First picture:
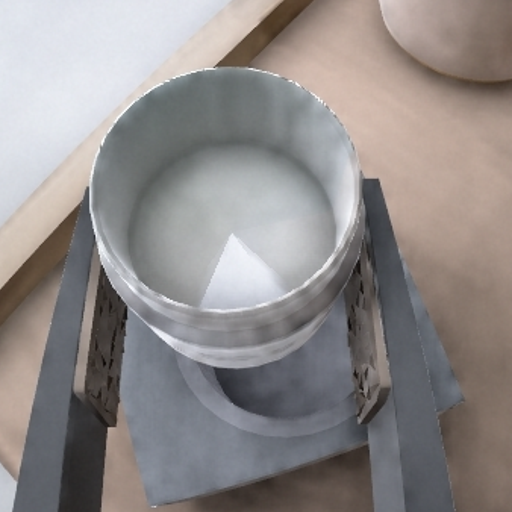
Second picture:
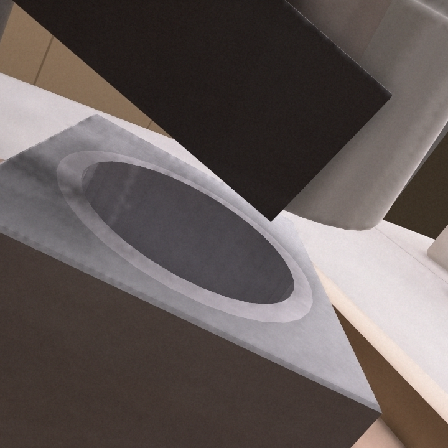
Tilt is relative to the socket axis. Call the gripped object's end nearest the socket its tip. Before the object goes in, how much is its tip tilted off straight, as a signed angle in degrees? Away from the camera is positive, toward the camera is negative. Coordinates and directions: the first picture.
+7°

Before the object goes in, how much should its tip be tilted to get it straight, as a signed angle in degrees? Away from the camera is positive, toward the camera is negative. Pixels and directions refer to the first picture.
-7°

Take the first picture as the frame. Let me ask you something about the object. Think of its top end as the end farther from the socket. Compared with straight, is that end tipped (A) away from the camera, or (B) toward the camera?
B

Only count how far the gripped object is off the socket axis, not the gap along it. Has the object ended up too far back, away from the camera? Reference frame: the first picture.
Yes

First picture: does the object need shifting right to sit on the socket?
yes

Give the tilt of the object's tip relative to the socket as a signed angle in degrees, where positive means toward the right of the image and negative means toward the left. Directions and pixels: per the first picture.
-5°

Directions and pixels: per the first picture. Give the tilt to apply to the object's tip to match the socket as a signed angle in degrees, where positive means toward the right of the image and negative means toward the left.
+5°
